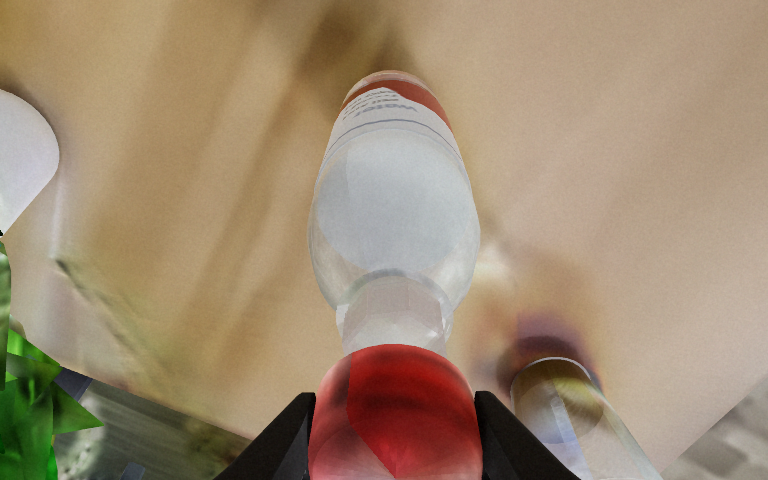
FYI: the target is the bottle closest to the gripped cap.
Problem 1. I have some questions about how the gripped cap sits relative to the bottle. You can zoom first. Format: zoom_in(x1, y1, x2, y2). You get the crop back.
zoom_in(190, 100, 570, 480)
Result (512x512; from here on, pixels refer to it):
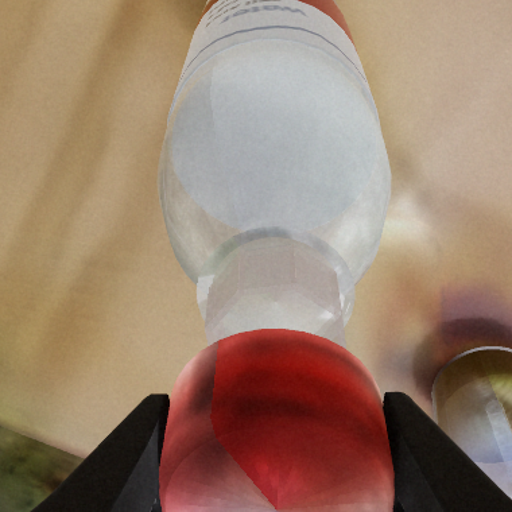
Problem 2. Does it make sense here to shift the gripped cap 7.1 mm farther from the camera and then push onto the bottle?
Yes. It's already straight, so go ahead.
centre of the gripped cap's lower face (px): [276, 415]
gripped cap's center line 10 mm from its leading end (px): [277, 467]
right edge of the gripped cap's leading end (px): [385, 413]
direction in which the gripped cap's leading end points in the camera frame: [0.01, -0.46, 0.89]
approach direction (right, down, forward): [0.00, -0.45, 0.89]
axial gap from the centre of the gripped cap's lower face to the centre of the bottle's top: 26.0 mm
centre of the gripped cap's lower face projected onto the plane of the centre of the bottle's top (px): [274, 311]
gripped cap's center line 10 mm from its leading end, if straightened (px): [277, 466]
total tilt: 0°
